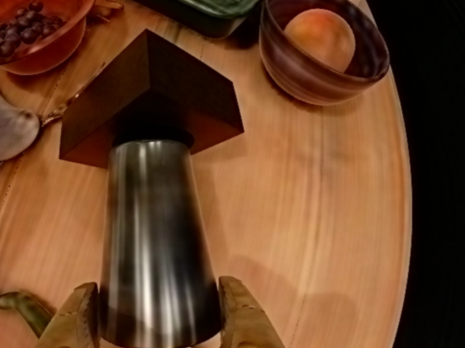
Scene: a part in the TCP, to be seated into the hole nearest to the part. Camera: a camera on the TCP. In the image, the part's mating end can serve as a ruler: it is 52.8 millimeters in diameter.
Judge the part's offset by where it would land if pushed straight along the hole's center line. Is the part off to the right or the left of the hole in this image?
The left
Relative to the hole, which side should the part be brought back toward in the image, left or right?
Right
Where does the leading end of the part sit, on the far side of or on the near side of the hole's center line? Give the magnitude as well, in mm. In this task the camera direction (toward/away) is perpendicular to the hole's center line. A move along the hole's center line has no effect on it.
near side, 10 mm
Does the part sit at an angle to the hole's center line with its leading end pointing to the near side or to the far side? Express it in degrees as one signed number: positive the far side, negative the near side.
-7.4
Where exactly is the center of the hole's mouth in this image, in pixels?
(153, 145)
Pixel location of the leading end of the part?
(149, 149)
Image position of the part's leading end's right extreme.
(187, 147)
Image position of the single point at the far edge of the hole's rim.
(153, 159)
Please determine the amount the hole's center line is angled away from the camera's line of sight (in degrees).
66.6 degrees
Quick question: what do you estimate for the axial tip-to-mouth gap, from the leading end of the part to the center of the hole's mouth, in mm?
7 mm
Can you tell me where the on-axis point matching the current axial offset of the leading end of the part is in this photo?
(153, 155)
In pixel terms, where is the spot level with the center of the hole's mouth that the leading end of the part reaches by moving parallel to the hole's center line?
(148, 138)
